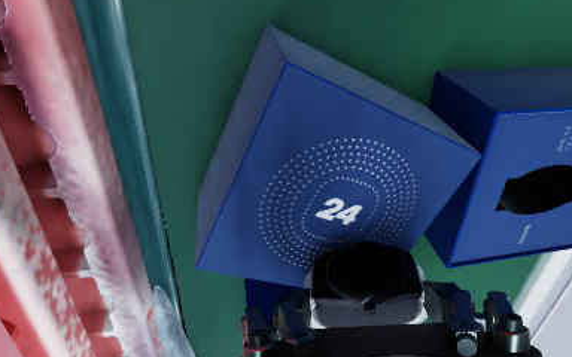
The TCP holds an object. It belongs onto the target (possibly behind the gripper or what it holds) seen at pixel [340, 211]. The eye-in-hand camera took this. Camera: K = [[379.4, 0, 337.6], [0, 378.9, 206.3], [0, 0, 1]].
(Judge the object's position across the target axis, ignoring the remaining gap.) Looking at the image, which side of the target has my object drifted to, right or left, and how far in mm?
Right, 4 mm
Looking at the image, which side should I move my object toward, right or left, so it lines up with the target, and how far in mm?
Left, 4 mm
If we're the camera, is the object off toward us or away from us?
away from us
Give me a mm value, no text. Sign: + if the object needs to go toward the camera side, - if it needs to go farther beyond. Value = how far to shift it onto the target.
24
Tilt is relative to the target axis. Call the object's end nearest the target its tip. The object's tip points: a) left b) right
b
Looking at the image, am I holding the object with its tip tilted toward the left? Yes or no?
No
